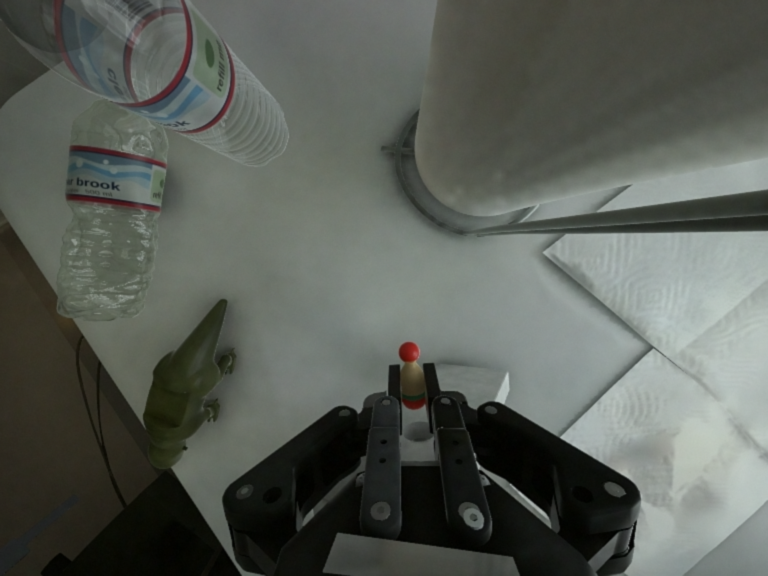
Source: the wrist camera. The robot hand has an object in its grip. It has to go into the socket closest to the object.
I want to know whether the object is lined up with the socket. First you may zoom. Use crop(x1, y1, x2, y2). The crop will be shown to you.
crop(340, 310, 530, 500)
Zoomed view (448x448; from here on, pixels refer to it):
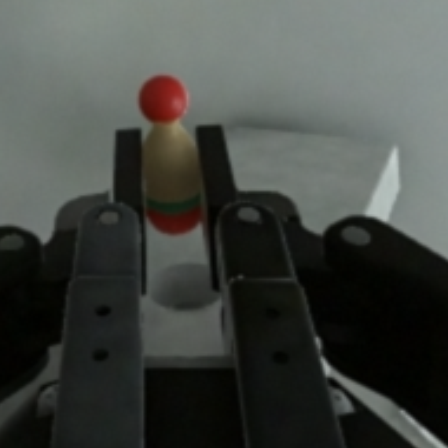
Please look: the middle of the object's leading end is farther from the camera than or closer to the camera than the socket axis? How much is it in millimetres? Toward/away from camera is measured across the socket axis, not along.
closer, 8.2 mm
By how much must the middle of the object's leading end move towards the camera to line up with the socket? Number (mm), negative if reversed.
-8.2
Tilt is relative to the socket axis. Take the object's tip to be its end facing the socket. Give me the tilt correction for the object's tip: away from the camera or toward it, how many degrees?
Toward the camera, 7.9°
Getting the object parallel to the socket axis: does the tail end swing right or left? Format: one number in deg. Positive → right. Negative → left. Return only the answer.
-0.7
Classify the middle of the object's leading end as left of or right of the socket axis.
left
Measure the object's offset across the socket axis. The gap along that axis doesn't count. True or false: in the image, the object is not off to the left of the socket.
False
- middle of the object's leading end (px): (175,221)
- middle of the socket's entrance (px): (186,285)
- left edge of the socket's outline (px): (147,289)
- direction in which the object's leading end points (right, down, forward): [0.11, 0.95, 0.28]
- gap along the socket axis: 23.0 mm
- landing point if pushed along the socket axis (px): (185,305)
